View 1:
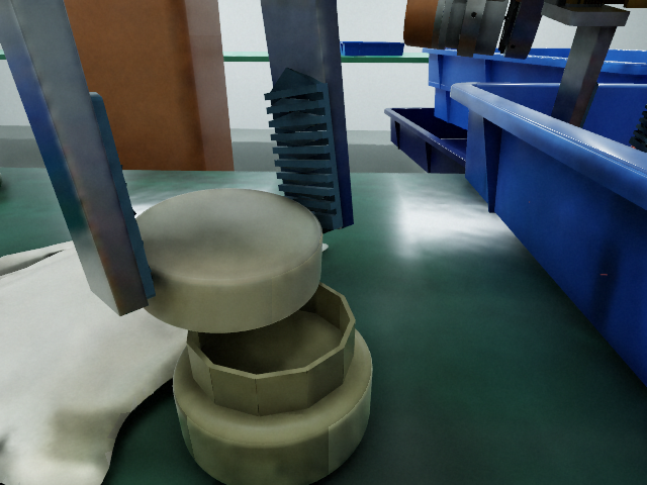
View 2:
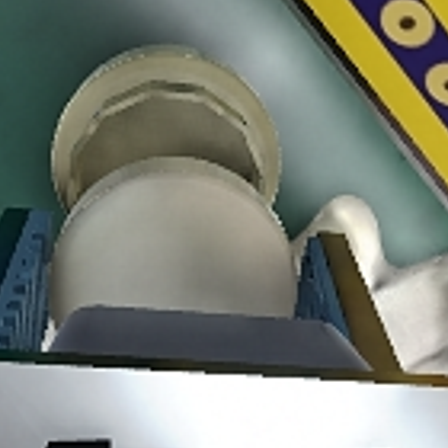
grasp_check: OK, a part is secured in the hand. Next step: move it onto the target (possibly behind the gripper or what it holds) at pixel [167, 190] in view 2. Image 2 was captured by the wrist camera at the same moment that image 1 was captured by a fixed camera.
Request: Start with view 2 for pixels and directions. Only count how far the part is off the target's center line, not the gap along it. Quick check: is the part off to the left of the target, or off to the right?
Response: It's off to the right.
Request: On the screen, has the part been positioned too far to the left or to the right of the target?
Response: It has been positioned too far to the right.
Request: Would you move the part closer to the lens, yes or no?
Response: Yes
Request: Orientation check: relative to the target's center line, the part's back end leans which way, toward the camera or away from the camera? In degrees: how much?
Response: Toward, 6°
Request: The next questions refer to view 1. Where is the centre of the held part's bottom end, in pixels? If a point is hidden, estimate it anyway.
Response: x=230, y=271
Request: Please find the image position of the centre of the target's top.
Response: x=271, y=316
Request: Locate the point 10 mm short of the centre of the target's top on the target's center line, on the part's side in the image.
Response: x=270, y=286
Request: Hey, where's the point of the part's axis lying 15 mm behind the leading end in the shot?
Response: x=228, y=226
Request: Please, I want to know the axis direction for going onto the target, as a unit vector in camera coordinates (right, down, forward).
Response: [-0.01, 0.89, 0.45]
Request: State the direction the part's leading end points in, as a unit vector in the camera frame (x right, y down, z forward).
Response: [-0.07, 0.86, 0.51]
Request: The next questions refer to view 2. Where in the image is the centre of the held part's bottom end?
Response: x=173, y=269
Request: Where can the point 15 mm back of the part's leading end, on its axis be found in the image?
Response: x=174, y=294
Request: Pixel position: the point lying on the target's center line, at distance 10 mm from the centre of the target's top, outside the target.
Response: x=167, y=205
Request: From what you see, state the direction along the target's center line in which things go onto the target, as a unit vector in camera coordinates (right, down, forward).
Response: [-0.06, -0.40, 0.91]
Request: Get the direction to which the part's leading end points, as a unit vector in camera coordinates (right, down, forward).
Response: [-0.07, -0.31, 0.95]
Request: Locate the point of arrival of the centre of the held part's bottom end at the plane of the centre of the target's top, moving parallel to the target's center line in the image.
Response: x=172, y=253
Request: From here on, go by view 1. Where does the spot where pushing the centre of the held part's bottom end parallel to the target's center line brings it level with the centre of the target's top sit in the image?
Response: x=233, y=296
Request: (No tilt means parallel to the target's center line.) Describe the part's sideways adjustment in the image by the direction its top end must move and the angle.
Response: Left, 3°
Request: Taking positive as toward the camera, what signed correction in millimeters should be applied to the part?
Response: +12.2 mm
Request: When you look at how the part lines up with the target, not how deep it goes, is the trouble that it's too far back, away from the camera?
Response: Yes
